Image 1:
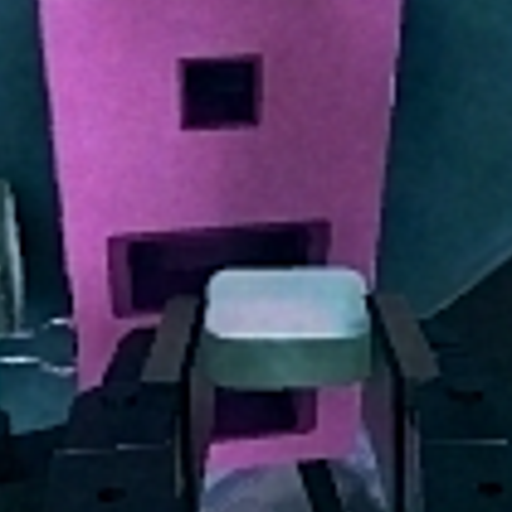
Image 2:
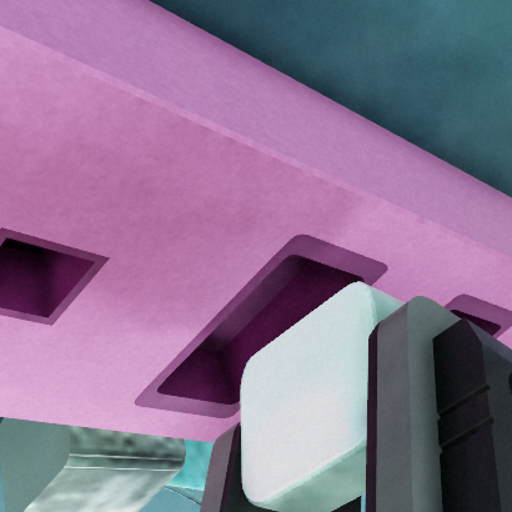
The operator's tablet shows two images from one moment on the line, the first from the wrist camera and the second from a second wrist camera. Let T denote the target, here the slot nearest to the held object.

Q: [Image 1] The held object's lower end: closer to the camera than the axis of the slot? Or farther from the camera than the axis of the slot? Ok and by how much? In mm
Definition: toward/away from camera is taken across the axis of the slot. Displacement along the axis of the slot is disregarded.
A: farther, 3 mm

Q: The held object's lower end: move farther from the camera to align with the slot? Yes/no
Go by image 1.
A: no

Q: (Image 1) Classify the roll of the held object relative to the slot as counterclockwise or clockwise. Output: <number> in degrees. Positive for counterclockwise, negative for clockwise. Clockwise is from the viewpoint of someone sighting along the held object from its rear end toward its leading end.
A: 2

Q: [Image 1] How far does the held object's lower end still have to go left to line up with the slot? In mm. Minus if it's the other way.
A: 10

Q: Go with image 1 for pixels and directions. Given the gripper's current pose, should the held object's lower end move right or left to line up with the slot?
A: left

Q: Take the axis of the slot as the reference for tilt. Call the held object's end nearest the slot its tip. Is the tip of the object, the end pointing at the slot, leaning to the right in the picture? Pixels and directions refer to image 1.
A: Yes

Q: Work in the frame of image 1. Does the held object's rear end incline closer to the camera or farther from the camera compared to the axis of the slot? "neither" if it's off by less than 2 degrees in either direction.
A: closer

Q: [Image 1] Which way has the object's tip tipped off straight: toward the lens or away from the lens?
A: Away from the lens, by 13°.

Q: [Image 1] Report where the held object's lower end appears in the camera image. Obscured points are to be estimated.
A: x=286, y=293

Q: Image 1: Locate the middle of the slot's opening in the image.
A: x=220, y=269

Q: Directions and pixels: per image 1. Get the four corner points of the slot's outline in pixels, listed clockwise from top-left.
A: x=126, y=241, x=311, y=227, x=306, y=294, x=131, y=309

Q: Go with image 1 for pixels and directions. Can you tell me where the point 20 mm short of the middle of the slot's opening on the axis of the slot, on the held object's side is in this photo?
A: x=235, y=344

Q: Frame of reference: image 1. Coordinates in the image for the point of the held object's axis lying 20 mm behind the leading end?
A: x=287, y=355

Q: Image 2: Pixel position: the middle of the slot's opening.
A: x=259, y=336

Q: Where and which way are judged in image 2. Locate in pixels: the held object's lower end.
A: x=324, y=334

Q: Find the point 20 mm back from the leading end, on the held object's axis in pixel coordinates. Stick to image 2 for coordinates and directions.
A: x=334, y=472

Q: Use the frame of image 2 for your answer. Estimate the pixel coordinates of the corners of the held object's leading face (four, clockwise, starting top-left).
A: x=239, y=365, x=361, y=274, x=415, y=301, x=292, y=385

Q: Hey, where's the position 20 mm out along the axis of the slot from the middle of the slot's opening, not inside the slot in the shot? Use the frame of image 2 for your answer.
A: x=299, y=455

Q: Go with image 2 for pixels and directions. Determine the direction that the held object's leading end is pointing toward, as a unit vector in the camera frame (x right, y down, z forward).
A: [-0.08, -0.74, 0.67]

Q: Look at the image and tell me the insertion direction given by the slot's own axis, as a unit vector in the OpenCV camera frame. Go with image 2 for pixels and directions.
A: [-0.34, -0.70, 0.63]

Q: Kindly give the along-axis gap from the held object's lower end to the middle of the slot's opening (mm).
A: 8 mm

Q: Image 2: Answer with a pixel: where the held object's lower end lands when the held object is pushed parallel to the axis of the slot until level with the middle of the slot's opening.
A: x=307, y=291

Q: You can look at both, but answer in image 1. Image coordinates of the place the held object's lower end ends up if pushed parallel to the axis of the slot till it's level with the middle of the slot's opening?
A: x=278, y=266
